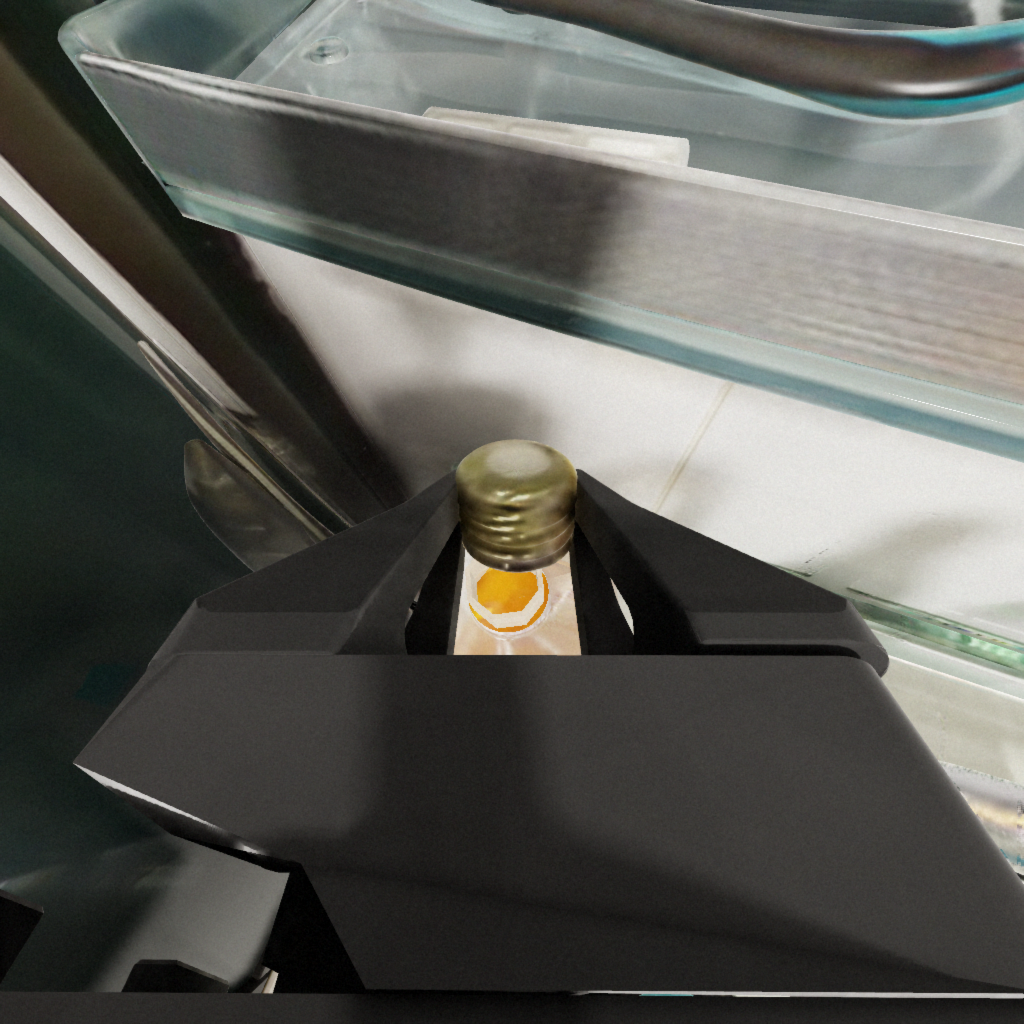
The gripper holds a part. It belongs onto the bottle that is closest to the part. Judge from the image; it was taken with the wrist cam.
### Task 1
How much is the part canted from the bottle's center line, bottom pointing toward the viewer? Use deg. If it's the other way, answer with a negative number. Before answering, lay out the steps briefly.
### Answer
Bottom at (517, 529)
10 mm back along its center line: (517, 499)
If it were straight, that would be at (515, 514)
The difference has a component of 15.9 px away from the viewer
At about 3.87 px/mm, that's 15.9 / 3.87 = 4.1 mm
Its top leans asin(4.1 / 10) = 24° that way, so its bottom points toward the viewer
So: 24

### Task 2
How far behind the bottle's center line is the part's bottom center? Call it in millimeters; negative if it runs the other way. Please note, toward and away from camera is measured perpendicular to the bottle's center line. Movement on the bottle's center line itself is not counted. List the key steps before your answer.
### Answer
Bottom at (517, 529), bottle at (504, 578)
Gap along the axis ≈ 19.4 mm
Pushed straight on, it lands at (520, 554)
Its miss has a component of 20.8 px away from the viewer
Scale that way ≈ 3.34 px/mm
Offset = 20.8 / 3.34 = 6.2 mm
So: 6.2

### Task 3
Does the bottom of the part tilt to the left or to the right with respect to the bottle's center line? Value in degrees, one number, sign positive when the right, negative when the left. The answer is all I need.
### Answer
-8
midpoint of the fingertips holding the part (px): (517, 489)
